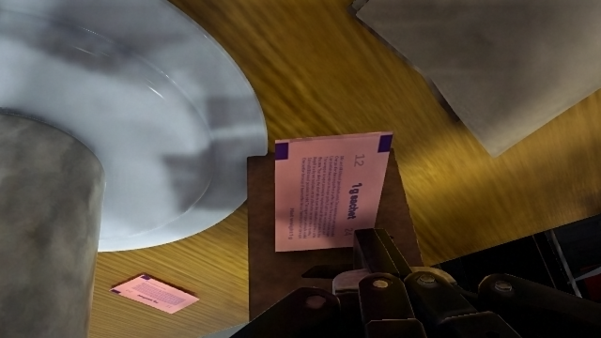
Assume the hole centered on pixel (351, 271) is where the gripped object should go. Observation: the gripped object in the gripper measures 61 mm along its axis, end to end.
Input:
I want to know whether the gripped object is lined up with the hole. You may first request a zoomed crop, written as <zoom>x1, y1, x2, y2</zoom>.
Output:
<zoom>230, 90, 470, 330</zoom>
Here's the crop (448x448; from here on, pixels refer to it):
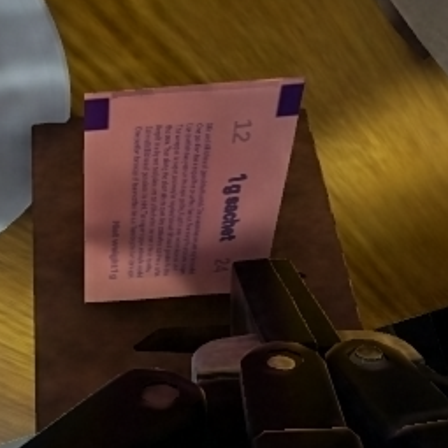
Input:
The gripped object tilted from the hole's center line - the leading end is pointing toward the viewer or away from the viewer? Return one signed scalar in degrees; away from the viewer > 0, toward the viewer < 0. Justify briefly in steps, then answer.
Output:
If it were straight, the gripped object would be seen about 28° from end-on
It's seen about 30° from end-on
Its rear end leans 30 - 28 = 2° away from the viewer, so its leading end points toward the viewer
So: -2
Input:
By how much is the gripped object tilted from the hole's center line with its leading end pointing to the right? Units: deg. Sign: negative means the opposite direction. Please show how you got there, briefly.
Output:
Leading end at x=174, y=296
50 mm back along its center line: x=192, y=133
If it were straight, that would be at x=200, y=143
The difference has a component of 9.6 px to the left
At about 6.56 px/mm, that's 9.6 / 6.56 = 1.5 mm
Its rear end leans asin(1.5 / 50) = 2° that way, so its leading end points to the right
So: 2
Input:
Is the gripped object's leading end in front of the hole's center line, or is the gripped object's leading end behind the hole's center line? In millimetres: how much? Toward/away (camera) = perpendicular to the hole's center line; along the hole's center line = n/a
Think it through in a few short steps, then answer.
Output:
Leading end at x=174, y=296, hole at x=227, y=338
Gap along the axis ≈ 10.2 mm
Pushed straight in, it lands at x=170, y=319
Its miss has a component of 4.6 px away from the viewer
Scale that way ≈ 4.43 px/mm
Offset = 4.6 / 4.43 = 1.0 mm
So: Behind, 1.0 mm
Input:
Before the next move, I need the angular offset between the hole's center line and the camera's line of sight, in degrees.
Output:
26°
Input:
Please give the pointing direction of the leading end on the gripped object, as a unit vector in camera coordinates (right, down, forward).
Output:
[-0.02, 0.63, 0.77]
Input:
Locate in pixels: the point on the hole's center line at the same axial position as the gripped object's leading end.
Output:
x=233, y=316
